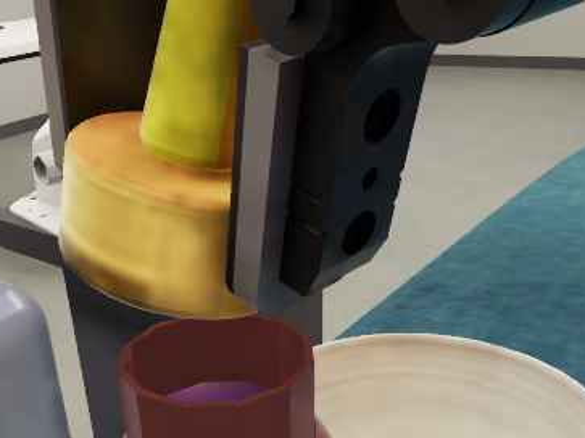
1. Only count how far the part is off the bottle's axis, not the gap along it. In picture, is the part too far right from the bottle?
No
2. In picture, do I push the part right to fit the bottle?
Yes
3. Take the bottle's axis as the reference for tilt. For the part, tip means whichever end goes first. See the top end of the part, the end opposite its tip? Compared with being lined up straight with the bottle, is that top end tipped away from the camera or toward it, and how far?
Toward the camera, 6 degrees.
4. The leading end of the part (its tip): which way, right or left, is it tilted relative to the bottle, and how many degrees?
Left, 14°
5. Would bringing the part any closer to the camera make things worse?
No
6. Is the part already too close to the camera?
No
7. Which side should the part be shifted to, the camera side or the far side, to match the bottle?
The camera side, 6 mm.
